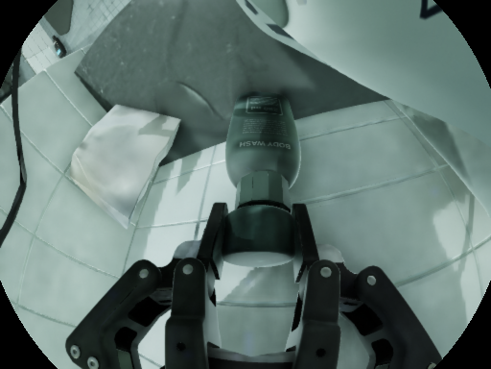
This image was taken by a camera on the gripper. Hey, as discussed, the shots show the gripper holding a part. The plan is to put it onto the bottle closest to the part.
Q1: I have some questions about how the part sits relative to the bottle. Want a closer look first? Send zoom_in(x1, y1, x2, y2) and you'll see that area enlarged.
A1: zoom_in(210, 170, 340, 300)
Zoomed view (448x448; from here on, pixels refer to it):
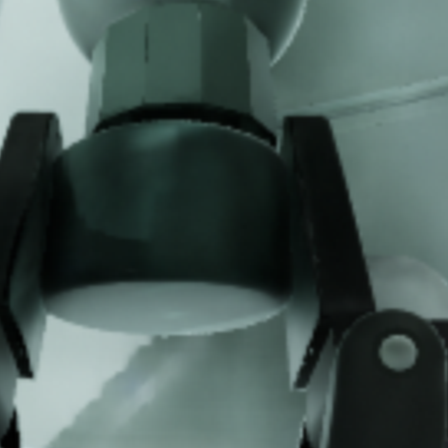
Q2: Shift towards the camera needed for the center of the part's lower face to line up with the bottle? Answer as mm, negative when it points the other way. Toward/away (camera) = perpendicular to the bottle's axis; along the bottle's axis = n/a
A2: -2.4
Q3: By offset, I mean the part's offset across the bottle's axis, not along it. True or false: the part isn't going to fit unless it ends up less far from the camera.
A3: False
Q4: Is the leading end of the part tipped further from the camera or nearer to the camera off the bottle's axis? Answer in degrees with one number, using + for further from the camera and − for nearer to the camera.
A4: +0.6
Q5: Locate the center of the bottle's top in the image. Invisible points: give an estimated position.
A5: (180,154)
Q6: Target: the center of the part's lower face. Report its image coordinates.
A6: (170,171)
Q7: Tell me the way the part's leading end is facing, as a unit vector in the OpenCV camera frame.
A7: [0.06, -0.79, 0.62]
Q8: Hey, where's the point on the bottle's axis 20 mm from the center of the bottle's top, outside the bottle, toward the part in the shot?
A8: (180,268)
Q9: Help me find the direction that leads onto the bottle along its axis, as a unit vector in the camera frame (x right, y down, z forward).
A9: [0.05, -0.79, 0.61]
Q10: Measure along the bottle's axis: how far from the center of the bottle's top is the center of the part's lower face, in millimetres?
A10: 4.4 mm
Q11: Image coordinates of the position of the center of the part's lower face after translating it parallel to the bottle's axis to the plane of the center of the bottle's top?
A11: (171,147)
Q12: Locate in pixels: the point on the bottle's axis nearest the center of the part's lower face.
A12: (180,178)
